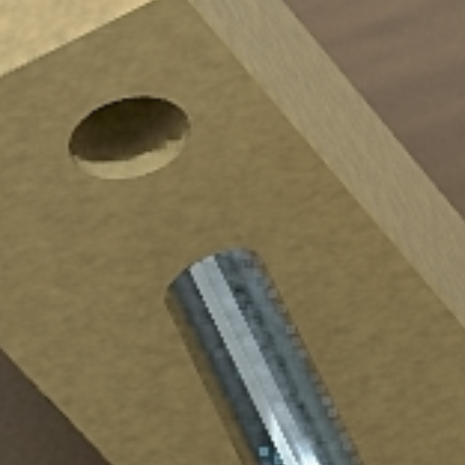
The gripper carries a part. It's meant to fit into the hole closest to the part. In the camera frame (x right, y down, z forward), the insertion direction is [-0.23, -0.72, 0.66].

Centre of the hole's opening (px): [129, 137]
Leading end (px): [213, 279]
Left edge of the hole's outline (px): [69, 154]
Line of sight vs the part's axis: 62.4°
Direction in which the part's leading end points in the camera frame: [-0.41, -0.76, 0.50]
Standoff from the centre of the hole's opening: 0.0172 m
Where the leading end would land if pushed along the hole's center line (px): [168, 113]
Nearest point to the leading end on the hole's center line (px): [173, 304]

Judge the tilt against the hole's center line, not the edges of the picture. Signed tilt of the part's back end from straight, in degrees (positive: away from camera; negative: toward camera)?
+10.0°

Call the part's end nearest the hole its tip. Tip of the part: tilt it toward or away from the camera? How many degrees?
Away, 10.0°

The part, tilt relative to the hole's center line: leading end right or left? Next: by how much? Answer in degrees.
9.8° left

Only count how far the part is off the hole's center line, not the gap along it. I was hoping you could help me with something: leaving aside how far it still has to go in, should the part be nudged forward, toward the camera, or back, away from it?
back

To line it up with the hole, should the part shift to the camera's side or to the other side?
the other side
